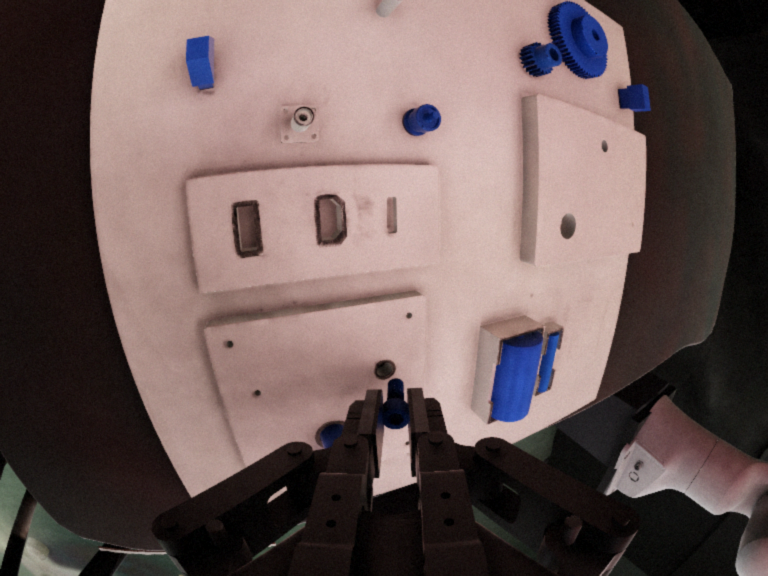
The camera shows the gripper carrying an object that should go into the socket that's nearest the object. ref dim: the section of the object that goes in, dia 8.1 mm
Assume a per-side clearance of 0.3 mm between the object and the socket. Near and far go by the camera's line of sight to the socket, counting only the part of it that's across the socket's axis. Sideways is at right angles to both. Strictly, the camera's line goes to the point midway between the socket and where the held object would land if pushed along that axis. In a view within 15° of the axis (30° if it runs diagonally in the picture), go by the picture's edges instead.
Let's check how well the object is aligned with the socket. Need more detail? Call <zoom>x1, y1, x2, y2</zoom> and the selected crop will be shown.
<zoom>350, 320, 450, 420</zoom>
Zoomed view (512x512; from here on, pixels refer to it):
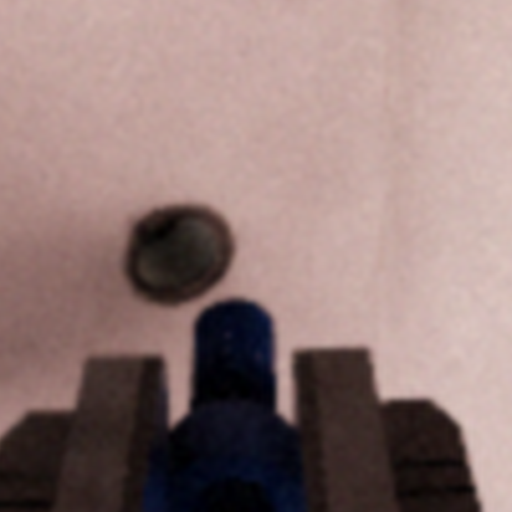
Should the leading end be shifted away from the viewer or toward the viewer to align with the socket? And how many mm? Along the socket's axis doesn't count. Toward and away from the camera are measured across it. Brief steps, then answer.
Leading end at (233,328), socket at (177,255)
Gap along the axis ≈ 11.6 mm
Pushed straight in, it lands at (192,272)
Its miss has a component of 22.6 px away from the viewer
Scale that way ≈ 7.51 px/mm
Offset = 22.6 / 7.51 = 3.0 mm
=> toward, 3.0 mm
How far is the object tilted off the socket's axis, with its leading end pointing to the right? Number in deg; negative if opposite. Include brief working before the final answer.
Leading end at (233,328)
20 mm back along its center line: (232,452)
If it were straight, that would be at (317,440)
The difference has a component of 75.0 px to the left
At about 11.01 px/mm, that's 75.0 / 11.01 = 6.8 mm
Its tail end leans asin(6.8 / 20) = 20° that way, so its leading end points to the right
=> +20
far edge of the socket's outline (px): (197,281)
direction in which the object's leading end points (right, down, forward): [0.03, -0.31, 0.95]
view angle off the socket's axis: 37°
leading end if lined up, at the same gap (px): (219,310)
